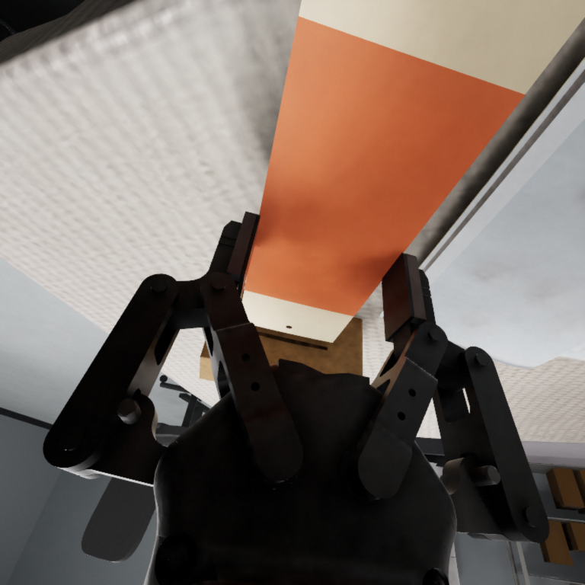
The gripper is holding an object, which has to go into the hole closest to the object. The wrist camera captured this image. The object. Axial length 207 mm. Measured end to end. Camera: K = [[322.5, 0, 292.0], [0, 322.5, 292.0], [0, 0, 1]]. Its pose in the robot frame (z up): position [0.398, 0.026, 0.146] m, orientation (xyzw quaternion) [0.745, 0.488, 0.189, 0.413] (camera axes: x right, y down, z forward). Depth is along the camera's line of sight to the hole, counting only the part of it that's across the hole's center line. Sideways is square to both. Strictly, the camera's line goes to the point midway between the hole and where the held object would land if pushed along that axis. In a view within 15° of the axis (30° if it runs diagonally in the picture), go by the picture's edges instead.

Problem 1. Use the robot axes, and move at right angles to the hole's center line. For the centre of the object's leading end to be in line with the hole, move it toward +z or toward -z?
-z
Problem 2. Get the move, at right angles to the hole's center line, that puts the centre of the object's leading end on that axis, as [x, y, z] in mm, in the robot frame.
[0.4, 0.4, -2.9]
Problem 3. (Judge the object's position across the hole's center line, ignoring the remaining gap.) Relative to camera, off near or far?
Near
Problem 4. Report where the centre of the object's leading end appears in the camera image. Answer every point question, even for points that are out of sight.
(286, 332)
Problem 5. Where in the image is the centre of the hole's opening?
(282, 339)
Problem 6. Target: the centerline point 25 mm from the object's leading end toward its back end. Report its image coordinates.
(294, 314)
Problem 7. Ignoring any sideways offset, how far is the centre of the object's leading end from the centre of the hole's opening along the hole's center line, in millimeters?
16.3 mm
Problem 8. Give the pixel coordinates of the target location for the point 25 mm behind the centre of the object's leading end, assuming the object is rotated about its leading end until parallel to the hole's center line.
(295, 314)
